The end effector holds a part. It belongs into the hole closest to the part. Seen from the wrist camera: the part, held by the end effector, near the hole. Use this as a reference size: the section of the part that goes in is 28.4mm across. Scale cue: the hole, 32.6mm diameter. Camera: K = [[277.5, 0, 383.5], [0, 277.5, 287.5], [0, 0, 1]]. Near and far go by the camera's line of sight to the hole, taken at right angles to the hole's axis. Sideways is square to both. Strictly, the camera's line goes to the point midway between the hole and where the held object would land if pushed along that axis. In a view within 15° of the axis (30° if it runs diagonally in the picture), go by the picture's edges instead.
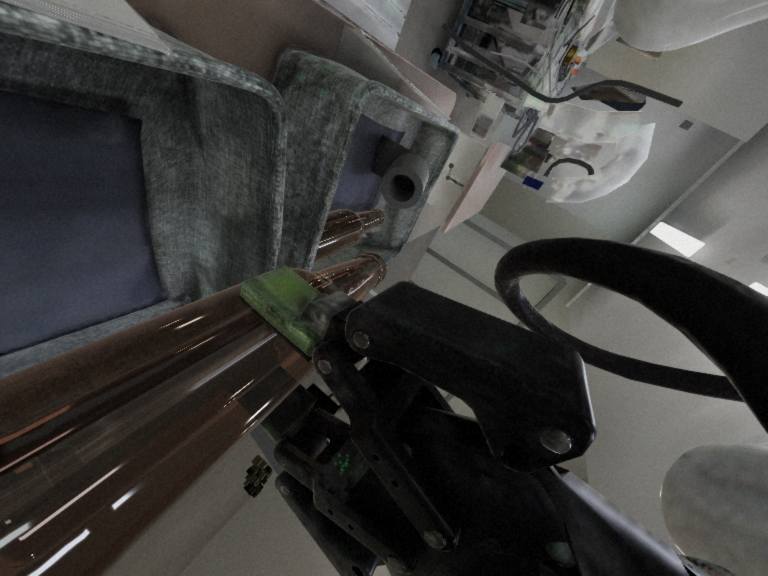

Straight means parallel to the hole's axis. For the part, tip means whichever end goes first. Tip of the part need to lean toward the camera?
Yes
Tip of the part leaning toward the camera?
No
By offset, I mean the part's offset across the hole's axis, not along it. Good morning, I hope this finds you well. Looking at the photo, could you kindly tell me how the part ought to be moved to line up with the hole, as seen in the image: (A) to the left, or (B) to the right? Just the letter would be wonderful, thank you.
A
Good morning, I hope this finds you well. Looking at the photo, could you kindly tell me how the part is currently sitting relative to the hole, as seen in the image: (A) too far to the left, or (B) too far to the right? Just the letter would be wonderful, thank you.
B
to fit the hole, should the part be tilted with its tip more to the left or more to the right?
left
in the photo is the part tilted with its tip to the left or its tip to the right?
right
